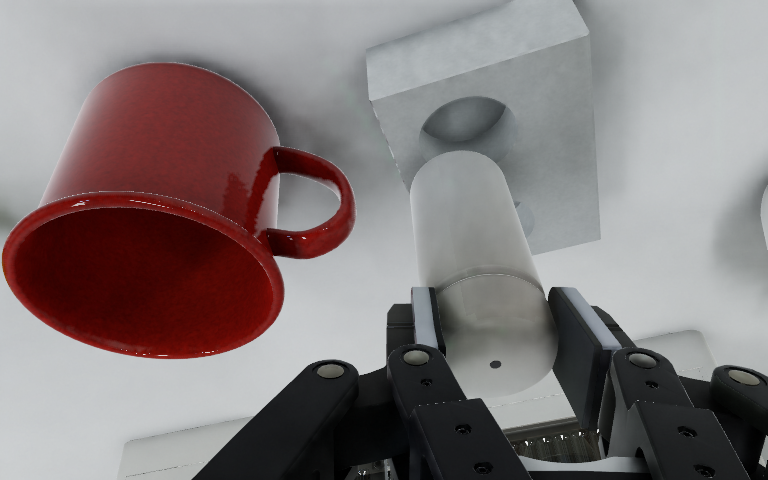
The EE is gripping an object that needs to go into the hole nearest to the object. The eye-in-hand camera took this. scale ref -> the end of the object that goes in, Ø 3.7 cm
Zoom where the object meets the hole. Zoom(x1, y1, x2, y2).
zoom(260, 50, 690, 480)
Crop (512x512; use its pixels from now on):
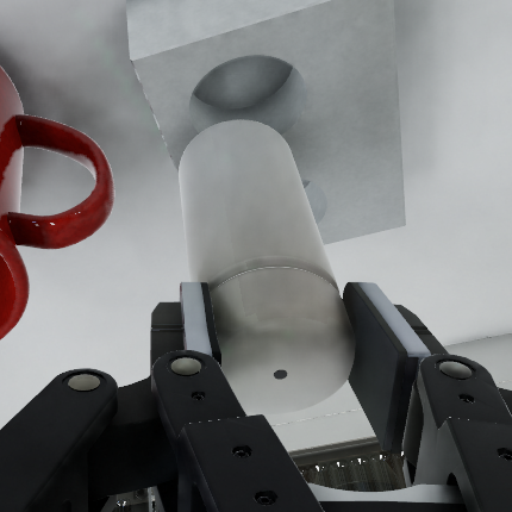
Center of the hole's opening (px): (247, 104)
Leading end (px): (234, 166)
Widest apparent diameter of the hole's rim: 120 px
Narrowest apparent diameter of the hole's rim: 90 px
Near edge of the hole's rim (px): (238, 57)
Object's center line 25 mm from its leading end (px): (244, 212)
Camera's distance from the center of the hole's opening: 22.8 cm
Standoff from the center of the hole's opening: 11.5 mm
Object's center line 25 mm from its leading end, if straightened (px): (246, 223)
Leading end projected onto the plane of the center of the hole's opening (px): (229, 142)

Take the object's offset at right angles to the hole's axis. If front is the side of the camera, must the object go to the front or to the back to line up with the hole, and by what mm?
To the front, 14.3 mm.

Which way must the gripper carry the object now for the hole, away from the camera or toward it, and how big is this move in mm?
Toward the camera, 14.3 mm.

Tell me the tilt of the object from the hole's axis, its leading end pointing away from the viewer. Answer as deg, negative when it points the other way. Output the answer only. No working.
11

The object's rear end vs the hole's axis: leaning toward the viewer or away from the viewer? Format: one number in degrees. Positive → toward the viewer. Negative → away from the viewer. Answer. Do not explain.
11

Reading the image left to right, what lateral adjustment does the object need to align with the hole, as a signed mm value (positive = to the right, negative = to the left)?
+8.2 mm

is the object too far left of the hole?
yes
